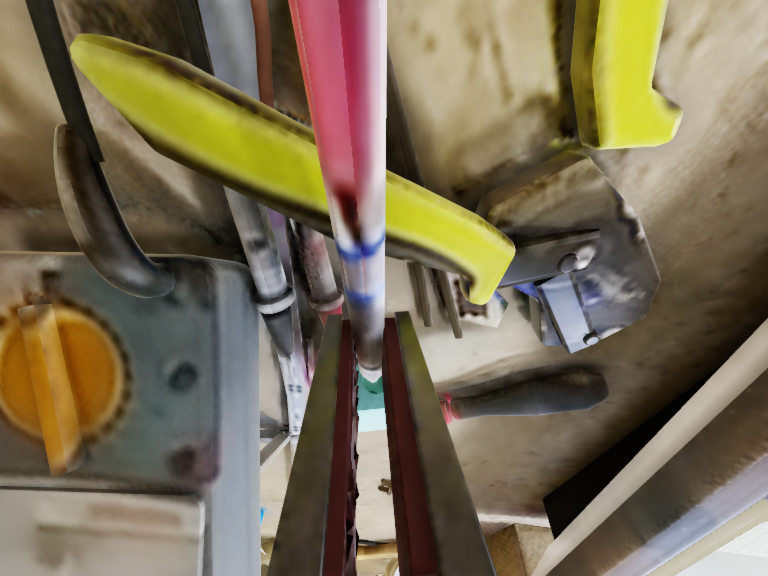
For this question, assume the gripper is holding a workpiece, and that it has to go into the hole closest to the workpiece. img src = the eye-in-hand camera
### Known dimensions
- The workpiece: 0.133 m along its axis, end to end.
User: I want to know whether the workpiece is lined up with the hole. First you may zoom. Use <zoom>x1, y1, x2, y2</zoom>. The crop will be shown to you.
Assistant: <zoom>320, 340, 420, 440</zoom>
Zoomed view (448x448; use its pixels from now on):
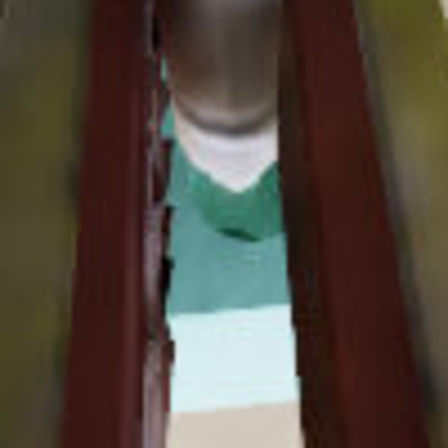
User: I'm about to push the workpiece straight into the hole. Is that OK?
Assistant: No. Tilt the workpiece's rear end 5.6 degrees right, pivoting on its leading end. Shift the workpiece 1.0 mm right and 2.0 mm farther from the camera. Then guide it straight in.
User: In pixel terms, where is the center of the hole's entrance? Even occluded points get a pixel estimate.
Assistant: (250, 180)
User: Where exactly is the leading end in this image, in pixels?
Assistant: (237, 179)
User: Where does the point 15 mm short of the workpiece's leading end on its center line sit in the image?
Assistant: (230, 103)
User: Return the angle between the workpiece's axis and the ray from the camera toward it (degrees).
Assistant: 18.2
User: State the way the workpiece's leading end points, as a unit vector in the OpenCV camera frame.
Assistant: [0.00, 0.60, 0.80]
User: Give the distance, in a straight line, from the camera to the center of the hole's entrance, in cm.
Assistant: 10.2 cm
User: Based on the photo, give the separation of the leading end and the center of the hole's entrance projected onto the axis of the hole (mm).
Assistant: 5.9
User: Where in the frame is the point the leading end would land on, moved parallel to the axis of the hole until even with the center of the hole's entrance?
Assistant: (232, 201)
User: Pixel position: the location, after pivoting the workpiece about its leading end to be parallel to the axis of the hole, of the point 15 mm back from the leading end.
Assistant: (252, 110)
